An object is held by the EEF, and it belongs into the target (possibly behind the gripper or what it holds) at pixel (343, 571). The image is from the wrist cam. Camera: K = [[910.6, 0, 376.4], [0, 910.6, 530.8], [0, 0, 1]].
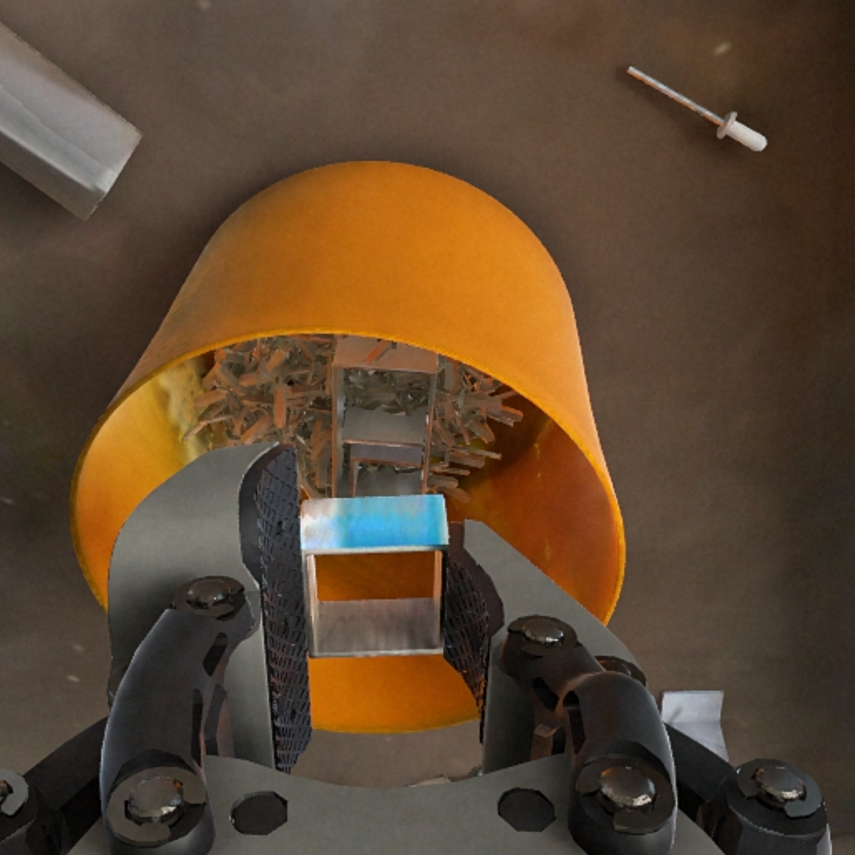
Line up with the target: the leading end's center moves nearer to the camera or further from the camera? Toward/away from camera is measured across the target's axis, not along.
further
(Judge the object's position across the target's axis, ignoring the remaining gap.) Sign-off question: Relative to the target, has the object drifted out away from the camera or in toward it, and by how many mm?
In toward the camera, 22.5 mm
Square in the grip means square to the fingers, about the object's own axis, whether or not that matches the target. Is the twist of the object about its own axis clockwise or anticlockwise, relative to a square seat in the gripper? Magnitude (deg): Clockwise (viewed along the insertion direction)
1° anticlockwise
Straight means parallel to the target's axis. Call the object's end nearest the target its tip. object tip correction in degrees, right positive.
5
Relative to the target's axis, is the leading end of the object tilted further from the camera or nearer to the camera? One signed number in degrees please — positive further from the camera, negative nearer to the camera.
4
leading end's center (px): (374, 553)
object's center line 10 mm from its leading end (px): (375, 590)
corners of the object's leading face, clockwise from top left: (301, 498), (443, 494), (440, 603), (311, 607)
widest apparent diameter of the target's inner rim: 547 px
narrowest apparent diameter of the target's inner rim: 392 px
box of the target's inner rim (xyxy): [75, 334, 618, 732]
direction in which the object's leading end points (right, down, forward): [-0.02, -0.63, 0.78]
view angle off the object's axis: 40°
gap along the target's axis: 16.6 mm
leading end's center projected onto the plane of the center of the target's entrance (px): (381, 496)
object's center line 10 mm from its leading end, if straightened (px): (369, 592)
